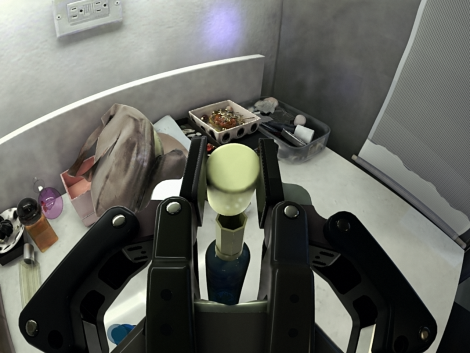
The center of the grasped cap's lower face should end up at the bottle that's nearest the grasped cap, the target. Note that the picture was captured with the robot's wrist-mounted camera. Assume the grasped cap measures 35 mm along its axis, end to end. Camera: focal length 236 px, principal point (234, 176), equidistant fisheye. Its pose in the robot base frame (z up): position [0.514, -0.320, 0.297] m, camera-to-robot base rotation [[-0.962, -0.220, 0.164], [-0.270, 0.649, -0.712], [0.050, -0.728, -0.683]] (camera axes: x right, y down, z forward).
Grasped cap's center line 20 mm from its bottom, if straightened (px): (230, 168)
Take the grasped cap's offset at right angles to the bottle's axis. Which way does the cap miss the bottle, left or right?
left
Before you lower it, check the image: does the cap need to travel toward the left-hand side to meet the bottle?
No
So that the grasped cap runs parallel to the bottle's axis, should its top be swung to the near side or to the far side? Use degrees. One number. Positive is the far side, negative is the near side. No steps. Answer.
21.6
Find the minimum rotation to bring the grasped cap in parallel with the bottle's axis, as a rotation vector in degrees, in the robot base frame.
[21, 6, 0]
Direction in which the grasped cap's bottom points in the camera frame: [-0.05, 0.42, 0.90]
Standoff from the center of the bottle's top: 22.3 mm
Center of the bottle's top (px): (231, 218)
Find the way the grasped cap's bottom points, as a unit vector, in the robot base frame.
[0.10, -0.35, -0.93]
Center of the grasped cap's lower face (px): (229, 195)
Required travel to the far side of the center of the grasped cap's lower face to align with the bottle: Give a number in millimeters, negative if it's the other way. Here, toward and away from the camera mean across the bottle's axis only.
0.2
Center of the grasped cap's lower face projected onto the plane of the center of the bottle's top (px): (228, 218)
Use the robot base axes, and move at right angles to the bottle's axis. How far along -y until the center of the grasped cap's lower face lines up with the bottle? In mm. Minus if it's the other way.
0.7
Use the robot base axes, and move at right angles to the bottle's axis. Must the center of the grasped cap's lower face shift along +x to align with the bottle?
No
